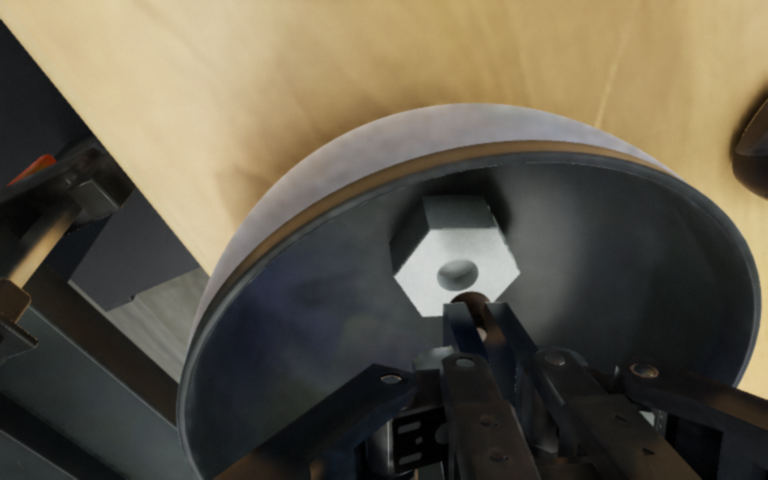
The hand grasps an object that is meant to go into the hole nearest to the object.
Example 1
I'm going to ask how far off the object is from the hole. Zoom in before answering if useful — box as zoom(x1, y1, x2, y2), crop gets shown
zoom(390, 230, 520, 360)
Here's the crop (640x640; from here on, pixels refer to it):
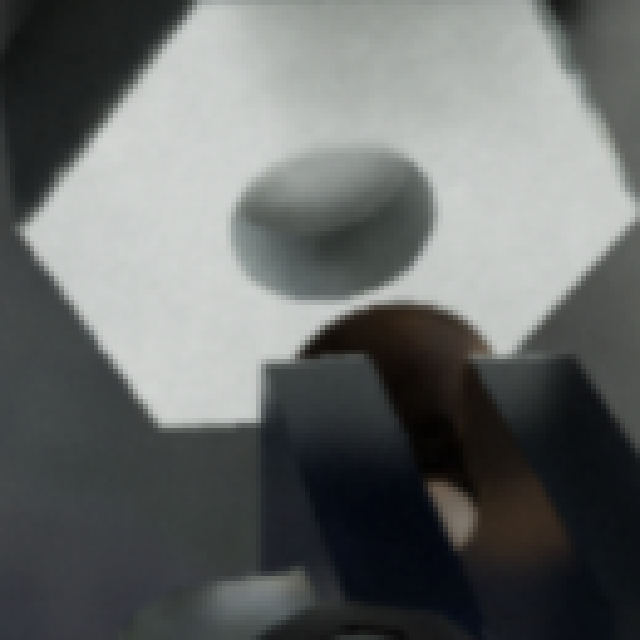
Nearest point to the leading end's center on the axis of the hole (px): (392, 426)
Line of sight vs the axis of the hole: 41 degrees
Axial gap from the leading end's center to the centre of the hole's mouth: 23 mm
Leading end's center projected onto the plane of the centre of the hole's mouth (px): (331, 187)
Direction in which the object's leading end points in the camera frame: [-0.02, -0.50, 0.87]
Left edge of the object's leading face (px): (283, 416)
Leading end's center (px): (390, 388)
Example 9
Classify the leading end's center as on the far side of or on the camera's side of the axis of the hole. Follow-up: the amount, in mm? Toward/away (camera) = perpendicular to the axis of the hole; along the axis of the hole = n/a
Camera's side, 4 mm
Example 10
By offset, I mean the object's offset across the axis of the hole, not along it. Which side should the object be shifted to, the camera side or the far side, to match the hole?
The far side, 4 mm.
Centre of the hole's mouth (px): (333, 223)
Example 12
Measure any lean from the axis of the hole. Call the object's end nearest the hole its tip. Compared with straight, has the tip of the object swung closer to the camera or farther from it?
farther
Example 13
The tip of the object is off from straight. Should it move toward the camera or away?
toward
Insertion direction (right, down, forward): [-0.07, -0.57, 0.82]
